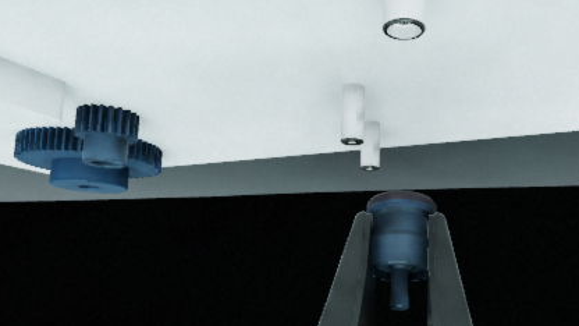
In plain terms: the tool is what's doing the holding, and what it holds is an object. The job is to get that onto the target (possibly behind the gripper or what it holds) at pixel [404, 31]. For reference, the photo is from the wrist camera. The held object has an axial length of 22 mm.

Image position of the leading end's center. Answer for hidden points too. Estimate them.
(401, 204)

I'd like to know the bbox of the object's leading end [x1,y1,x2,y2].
[367, 189, 436, 218]

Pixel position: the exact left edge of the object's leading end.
(367, 203)

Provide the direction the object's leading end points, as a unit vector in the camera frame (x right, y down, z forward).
[0.03, -0.92, 0.39]

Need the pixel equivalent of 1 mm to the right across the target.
5.1

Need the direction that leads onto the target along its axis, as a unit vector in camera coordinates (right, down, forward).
[0.02, -0.99, 0.13]

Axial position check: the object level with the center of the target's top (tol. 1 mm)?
no

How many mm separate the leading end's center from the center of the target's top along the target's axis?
32.9 mm

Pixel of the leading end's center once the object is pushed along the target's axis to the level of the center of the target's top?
(404, 52)

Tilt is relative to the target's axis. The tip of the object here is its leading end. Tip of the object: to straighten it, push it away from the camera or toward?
Toward

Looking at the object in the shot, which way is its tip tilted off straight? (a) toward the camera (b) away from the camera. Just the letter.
b

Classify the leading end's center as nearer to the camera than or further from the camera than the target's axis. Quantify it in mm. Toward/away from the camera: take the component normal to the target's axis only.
further, 9.7 mm
